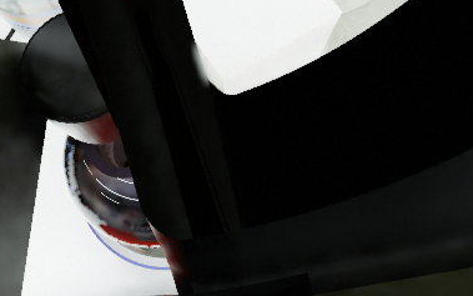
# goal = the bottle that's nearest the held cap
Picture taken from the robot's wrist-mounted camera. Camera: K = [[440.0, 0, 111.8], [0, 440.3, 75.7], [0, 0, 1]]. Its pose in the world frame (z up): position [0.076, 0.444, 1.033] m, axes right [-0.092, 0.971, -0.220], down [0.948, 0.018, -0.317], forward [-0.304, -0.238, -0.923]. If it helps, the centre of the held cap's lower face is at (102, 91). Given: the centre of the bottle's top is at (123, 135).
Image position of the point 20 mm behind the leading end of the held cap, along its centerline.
(77, 60)

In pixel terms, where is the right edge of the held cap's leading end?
(156, 87)

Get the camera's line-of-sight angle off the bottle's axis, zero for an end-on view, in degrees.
16°

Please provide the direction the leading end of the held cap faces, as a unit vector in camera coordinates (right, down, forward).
[0.24, 0.35, 0.90]

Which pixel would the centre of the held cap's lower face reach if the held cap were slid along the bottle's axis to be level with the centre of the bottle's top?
(112, 102)

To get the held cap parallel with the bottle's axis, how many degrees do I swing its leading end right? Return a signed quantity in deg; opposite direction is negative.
-1

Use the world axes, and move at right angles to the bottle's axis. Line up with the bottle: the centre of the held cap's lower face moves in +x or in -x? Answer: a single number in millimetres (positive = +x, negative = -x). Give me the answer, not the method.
9

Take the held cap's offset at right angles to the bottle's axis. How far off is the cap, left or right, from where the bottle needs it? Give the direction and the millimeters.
3 mm left

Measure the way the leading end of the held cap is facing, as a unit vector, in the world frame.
[0.04, 0.03, -1.00]

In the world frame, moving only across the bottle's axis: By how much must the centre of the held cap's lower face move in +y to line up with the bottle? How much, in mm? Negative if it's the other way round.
4

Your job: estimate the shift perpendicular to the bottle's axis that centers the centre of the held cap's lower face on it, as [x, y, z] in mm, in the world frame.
[8.8, 4.0, 0.0]

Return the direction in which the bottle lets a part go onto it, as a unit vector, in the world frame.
[0.00, 0.00, -1.00]

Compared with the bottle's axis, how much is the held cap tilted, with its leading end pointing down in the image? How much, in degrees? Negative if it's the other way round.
2

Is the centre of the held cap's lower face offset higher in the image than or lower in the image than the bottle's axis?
higher

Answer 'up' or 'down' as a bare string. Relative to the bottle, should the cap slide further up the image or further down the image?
down
